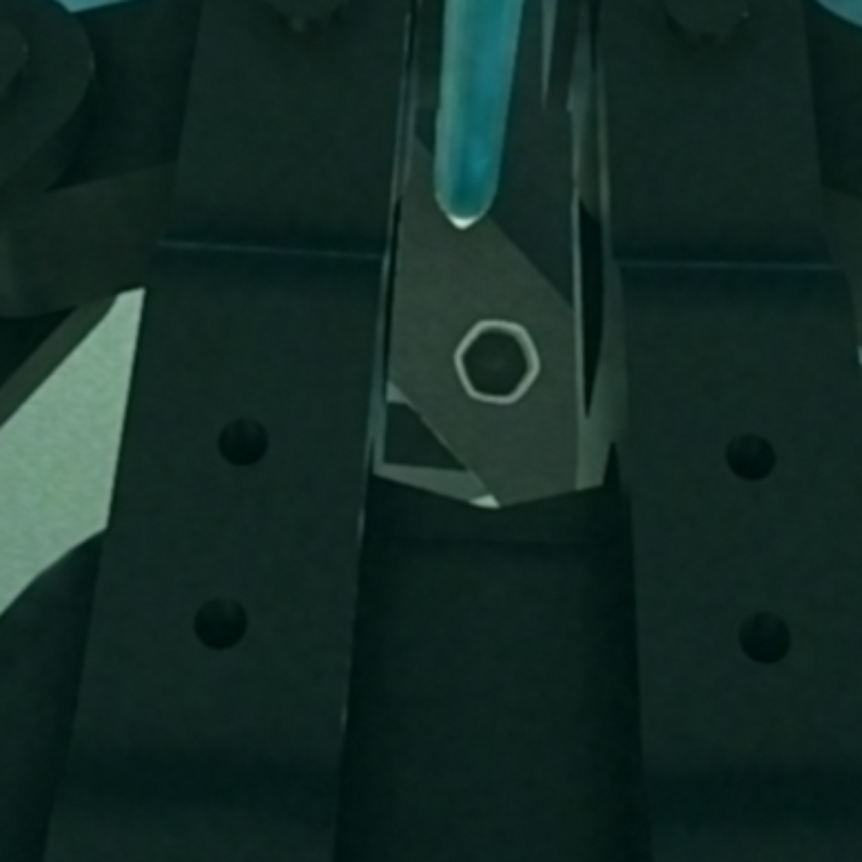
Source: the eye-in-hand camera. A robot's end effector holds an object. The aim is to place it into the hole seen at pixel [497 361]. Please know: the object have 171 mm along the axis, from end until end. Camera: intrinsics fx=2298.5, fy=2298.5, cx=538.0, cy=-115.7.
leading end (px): (461, 226)
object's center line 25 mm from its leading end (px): (467, 168)
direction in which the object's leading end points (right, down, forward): [-0.06, 0.41, 0.91]
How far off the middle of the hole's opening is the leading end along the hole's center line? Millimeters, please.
Hard to tell from nearly end-on: about 0 to 9 mm. A side view would settle it.
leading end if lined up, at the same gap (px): (497, 361)
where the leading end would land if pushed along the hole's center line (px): (461, 228)
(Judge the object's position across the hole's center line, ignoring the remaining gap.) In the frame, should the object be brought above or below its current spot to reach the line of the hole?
Below
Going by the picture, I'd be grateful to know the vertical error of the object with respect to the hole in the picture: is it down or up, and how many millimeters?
Up, 16.6 mm
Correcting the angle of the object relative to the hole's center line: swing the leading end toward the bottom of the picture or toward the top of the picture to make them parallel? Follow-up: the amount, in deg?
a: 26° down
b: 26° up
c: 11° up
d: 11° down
c
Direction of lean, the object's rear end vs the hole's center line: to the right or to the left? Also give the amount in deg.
1° right
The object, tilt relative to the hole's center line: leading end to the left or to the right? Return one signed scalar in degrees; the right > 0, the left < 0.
-1
